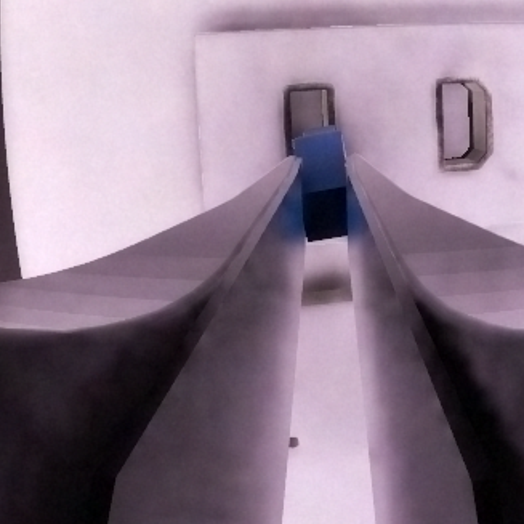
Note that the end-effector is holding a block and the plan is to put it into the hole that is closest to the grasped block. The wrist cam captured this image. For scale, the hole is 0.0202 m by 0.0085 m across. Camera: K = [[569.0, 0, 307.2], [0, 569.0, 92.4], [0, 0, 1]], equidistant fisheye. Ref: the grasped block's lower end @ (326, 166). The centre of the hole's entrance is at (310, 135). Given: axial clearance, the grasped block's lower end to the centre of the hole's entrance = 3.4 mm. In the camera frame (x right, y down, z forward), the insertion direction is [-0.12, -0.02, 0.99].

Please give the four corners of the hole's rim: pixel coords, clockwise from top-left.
(289, 91), (327, 89), (331, 177), (294, 180)
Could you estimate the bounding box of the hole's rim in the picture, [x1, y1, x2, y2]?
[289, 89, 331, 180]
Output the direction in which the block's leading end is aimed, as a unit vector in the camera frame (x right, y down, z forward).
[0.03, -0.21, 0.98]
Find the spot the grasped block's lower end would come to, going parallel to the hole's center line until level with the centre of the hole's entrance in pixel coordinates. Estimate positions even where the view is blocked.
(324, 164)
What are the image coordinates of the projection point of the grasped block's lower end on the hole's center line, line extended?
(312, 136)
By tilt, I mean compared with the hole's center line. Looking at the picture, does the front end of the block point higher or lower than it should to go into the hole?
higher
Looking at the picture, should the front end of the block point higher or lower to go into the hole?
lower
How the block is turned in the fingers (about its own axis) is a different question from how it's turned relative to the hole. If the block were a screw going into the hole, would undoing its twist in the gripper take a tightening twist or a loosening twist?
It would take a tightening twist of 9 degrees.
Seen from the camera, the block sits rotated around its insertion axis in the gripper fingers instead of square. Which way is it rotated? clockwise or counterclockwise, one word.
counterclockwise
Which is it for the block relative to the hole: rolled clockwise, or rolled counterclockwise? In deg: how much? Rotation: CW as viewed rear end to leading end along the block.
9° counterclockwise
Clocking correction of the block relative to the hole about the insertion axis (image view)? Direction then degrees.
CW 9 deg
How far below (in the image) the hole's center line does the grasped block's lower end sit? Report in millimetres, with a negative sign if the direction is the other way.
6.6
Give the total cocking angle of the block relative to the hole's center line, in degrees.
14
